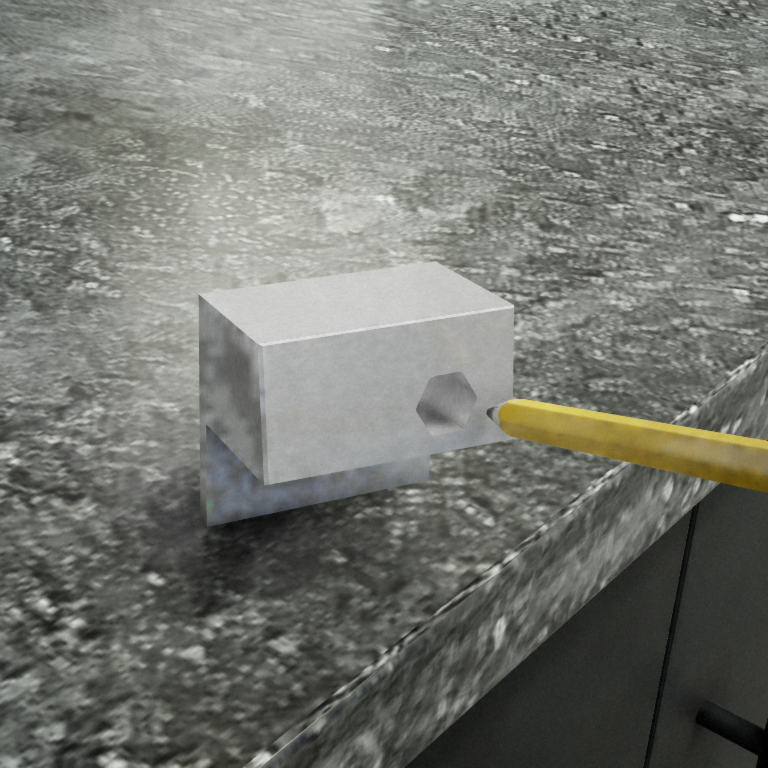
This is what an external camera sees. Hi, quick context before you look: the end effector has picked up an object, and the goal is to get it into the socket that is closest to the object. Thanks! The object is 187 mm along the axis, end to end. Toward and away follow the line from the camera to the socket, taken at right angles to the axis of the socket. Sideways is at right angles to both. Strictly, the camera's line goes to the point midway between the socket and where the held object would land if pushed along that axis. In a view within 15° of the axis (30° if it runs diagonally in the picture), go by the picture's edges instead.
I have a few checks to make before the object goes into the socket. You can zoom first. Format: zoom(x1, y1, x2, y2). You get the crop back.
zoom(350, 330, 590, 570)
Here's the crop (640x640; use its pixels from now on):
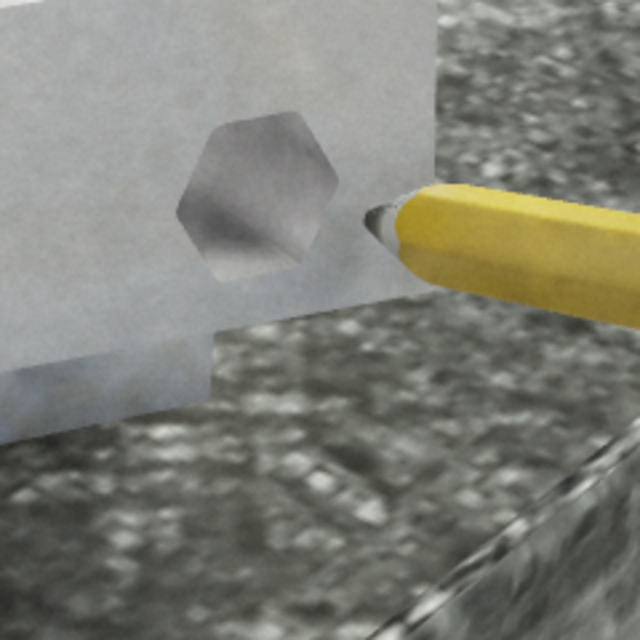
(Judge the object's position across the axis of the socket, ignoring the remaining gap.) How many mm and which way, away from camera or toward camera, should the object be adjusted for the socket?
8.1 mm toward the camera.
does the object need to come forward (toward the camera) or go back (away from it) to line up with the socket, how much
forward, 8.1 mm
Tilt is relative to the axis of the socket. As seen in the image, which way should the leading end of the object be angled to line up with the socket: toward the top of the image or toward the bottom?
top
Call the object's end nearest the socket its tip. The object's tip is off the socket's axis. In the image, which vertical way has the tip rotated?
Down
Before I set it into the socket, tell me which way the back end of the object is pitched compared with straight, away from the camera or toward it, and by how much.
Toward the camera by 9°
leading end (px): (372, 219)
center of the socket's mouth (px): (258, 196)
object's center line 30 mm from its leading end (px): (572, 258)
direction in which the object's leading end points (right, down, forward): [-0.40, -0.07, 0.92]
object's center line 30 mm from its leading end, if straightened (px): (573, 360)
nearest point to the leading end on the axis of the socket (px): (270, 205)
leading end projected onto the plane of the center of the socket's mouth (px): (359, 210)
